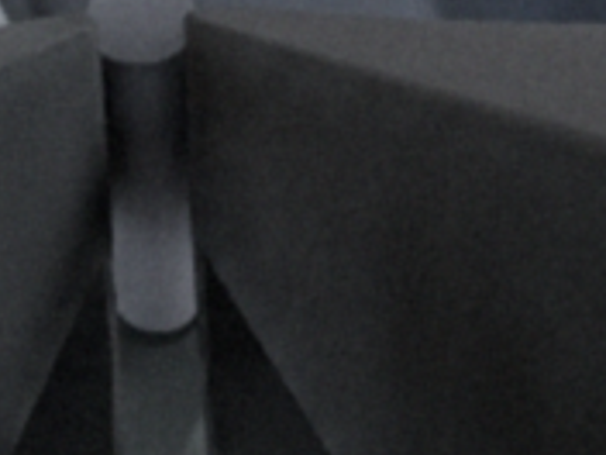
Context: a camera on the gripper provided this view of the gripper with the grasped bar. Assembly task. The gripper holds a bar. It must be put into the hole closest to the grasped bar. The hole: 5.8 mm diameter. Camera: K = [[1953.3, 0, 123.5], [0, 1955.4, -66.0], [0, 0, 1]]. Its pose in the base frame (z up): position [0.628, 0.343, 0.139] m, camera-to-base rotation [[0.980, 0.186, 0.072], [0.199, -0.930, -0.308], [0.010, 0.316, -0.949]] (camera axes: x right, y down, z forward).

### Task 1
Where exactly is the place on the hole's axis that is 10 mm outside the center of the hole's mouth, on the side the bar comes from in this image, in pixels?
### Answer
(146, 219)
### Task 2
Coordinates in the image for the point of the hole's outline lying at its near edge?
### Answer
(158, 348)
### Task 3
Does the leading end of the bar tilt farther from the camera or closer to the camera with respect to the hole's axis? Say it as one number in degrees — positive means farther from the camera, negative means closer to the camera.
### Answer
-0.8
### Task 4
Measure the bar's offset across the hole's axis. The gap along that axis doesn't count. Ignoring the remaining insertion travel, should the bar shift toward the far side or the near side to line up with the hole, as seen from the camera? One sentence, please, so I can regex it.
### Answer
It should shift toward the far side.
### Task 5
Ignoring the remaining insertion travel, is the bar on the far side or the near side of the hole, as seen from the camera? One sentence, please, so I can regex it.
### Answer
It is on the near side.
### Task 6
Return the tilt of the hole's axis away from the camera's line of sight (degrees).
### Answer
26.3
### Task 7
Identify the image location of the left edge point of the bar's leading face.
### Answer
(112, 295)
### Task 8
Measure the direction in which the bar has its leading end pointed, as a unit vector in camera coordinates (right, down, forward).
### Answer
[0.05, 0.61, 0.79]
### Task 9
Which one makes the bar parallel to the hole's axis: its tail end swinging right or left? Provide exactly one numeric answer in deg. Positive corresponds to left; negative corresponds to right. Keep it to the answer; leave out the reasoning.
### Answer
0.7
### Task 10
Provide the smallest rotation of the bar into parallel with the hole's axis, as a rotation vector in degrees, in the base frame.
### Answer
[1, 0, 1]
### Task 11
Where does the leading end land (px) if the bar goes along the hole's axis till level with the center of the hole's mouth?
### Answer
(162, 328)
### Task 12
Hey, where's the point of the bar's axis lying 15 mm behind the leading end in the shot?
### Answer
(148, 151)
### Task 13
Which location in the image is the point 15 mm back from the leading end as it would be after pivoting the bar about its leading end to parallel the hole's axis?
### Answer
(145, 155)
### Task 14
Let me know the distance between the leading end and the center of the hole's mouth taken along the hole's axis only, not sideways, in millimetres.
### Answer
5
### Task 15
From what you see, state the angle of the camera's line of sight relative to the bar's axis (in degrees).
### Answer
27.4
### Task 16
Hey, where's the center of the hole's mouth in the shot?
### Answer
(154, 302)
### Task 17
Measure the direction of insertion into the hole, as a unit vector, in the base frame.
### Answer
[0.23, -0.79, -0.57]
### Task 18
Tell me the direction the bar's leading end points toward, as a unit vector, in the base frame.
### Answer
[0.22, -0.80, -0.56]
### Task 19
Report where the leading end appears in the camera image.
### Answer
(158, 290)
